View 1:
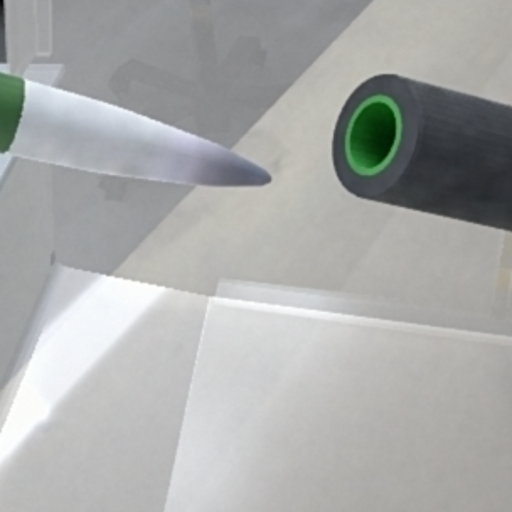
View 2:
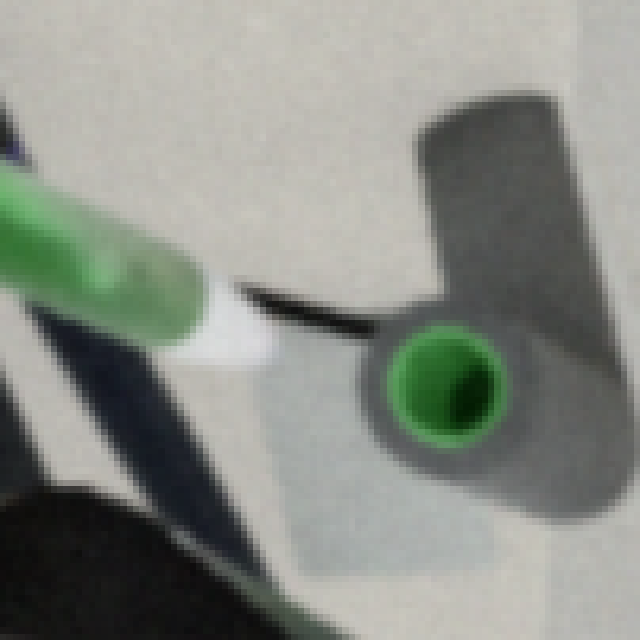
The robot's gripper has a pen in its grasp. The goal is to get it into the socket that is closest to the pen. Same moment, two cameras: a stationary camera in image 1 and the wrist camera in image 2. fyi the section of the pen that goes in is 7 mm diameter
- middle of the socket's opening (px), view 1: [372, 135]
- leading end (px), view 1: [270, 179]
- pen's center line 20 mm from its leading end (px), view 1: [113, 140]
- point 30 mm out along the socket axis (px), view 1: [162, 83]
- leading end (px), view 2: [275, 351]
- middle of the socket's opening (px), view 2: [446, 386]
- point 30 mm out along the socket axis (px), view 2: [345, 337]
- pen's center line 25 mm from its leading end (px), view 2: [184, 309]
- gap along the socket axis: 17 mm
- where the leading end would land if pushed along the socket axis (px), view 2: [334, 377]
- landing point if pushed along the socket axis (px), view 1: [389, 206]
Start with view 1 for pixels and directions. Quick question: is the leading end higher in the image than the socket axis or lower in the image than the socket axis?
lower
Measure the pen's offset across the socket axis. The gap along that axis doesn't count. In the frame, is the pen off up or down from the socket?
down
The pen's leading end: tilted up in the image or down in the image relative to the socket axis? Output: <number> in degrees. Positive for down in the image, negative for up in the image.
1
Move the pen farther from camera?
Yes
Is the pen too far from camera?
No
